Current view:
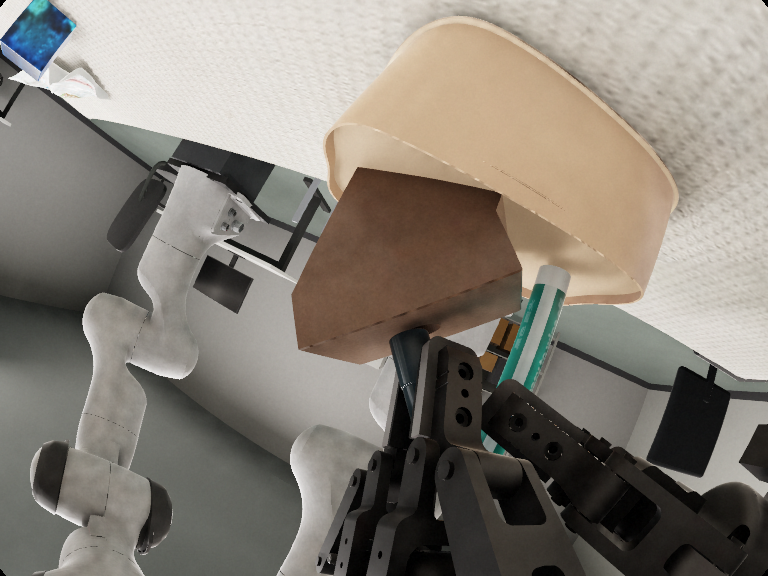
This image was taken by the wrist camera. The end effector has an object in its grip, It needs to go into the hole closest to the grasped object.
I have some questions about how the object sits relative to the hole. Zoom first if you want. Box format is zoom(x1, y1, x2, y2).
zoom(340, 270, 470, 400)
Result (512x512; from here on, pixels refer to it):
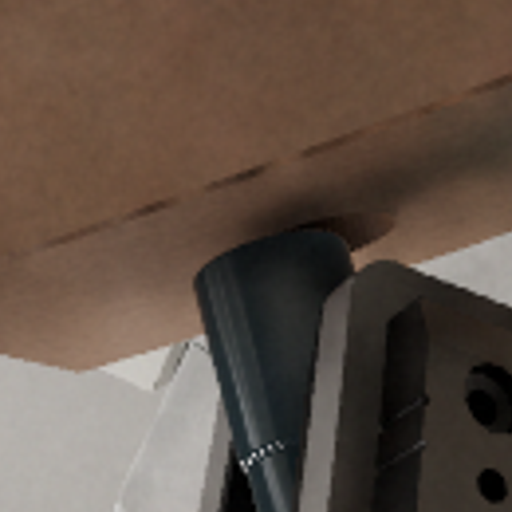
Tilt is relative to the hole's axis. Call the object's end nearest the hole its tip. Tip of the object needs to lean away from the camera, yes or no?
No
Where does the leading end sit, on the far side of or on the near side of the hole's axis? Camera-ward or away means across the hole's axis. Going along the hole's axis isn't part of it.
Near side
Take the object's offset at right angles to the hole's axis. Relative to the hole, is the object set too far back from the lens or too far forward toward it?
Too far forward toward the lens, 8.2 mm.
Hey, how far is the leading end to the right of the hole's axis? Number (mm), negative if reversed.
-5.4
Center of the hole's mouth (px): (318, 242)
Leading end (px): (269, 264)
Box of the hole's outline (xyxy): [239, 211, 396, 271]
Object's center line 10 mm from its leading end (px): (295, 357)
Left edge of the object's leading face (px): (192, 286)
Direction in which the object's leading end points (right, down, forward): [-0.22, -0.84, 0.50]
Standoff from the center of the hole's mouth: 3.1 mm
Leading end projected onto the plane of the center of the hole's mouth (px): (262, 236)
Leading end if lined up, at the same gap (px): (325, 269)
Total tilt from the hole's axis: 6 degrees
